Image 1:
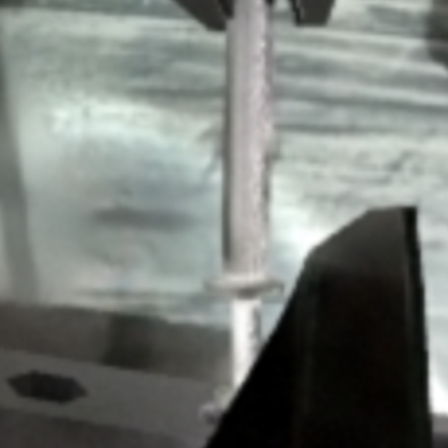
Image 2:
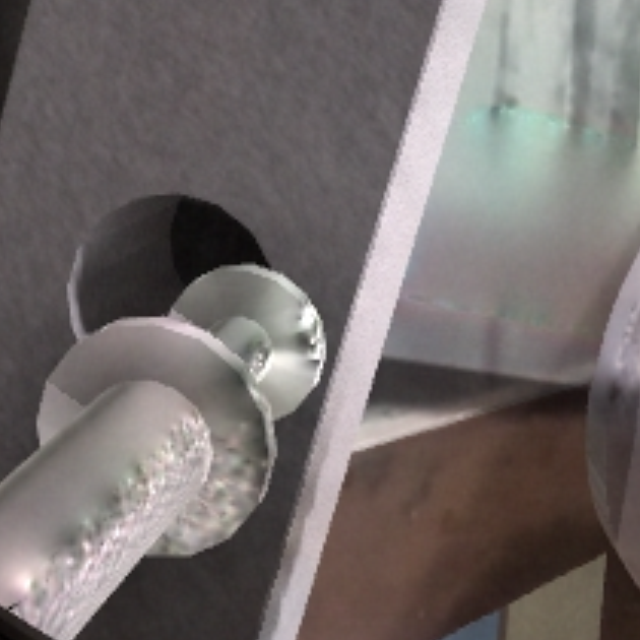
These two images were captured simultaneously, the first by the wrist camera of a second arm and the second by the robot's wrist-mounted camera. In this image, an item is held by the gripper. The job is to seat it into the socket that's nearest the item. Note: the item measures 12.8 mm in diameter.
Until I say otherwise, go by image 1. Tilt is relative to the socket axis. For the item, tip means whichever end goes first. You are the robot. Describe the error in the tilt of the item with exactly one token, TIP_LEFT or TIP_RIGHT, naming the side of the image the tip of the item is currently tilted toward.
TIP_RIGHT

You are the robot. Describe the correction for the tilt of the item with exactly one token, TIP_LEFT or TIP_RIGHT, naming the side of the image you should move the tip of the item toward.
TIP_LEFT

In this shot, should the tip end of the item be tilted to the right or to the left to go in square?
It should be tilted to the left.

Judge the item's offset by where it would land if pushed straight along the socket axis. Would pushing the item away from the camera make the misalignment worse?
No

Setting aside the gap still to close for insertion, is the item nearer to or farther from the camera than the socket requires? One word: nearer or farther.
nearer

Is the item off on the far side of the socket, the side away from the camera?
No

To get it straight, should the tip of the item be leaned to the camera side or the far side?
Lean it 4° to the far side.

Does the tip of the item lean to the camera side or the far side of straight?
It leans to the camera side, by 4°.

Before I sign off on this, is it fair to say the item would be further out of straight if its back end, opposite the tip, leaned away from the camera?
Yes
